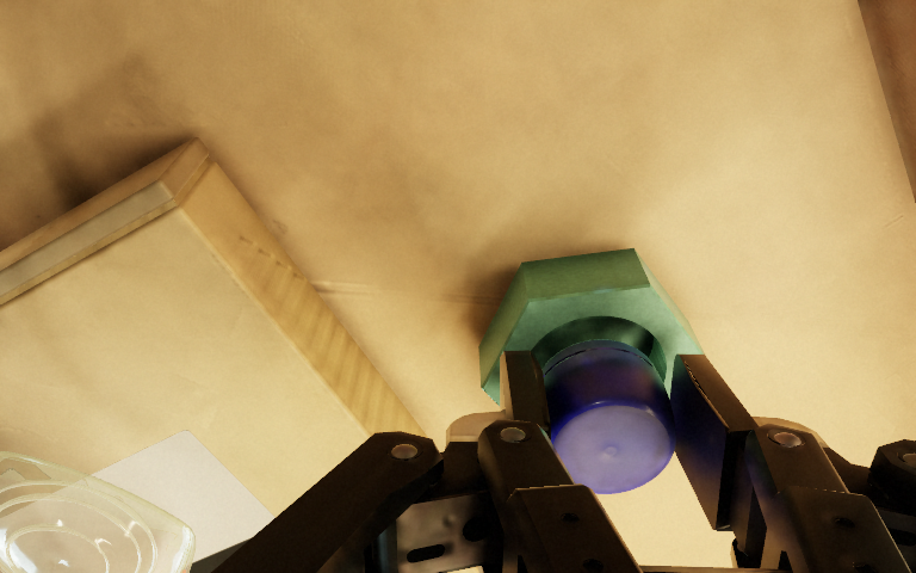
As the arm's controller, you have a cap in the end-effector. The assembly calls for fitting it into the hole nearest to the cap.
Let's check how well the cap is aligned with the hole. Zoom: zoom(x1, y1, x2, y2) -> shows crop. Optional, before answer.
zoom(500, 210, 740, 450)
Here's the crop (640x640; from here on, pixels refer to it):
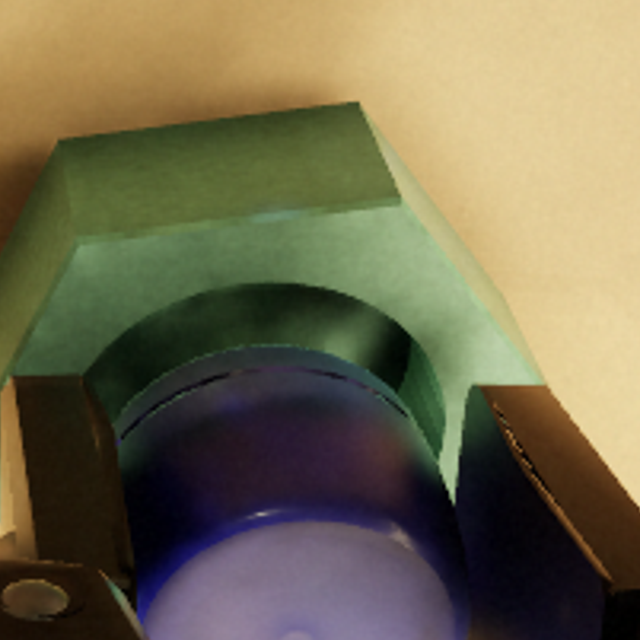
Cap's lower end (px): (256, 474)
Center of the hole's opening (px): (251, 442)
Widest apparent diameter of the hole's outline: 389 px
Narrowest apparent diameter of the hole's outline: 300 px
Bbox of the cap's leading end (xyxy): [92, 338, 422, 599]
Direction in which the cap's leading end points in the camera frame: [0.01, -0.51, 0.86]
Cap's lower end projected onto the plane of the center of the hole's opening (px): (253, 461)
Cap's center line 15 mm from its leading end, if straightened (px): (287, 587)
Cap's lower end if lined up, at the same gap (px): (255, 455)
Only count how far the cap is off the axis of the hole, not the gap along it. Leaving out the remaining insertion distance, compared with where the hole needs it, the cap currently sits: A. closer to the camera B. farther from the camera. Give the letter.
B
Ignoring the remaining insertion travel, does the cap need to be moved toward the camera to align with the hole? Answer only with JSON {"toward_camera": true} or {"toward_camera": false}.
{"toward_camera": true}
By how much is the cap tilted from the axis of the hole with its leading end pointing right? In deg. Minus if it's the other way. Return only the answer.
1
